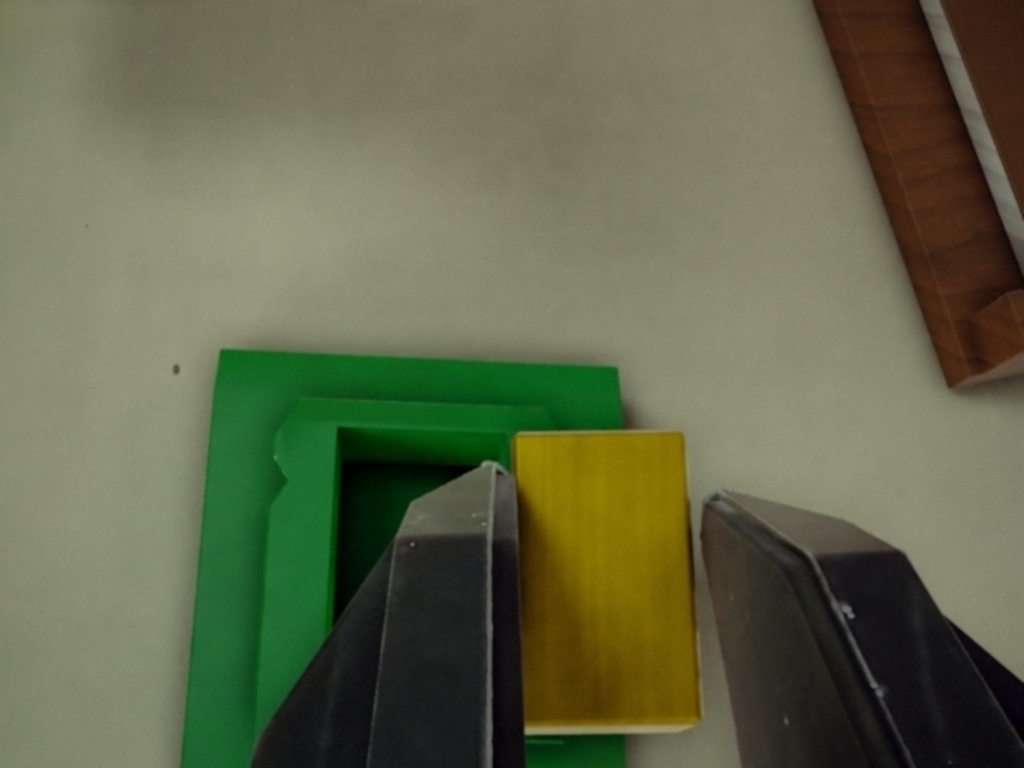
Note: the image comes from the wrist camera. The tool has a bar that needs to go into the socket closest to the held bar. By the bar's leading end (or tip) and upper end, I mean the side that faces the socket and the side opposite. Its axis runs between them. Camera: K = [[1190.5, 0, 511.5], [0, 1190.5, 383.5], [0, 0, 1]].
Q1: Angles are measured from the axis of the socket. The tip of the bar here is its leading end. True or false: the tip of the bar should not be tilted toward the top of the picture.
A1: False

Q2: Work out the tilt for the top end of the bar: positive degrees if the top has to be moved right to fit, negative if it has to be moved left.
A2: +7°

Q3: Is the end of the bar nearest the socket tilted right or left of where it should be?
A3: right

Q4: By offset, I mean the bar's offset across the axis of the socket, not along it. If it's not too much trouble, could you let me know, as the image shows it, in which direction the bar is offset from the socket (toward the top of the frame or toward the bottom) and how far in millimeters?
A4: Toward the bottom of the frame, 3 mm

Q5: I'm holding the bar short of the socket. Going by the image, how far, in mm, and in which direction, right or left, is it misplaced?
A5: 17 mm, right
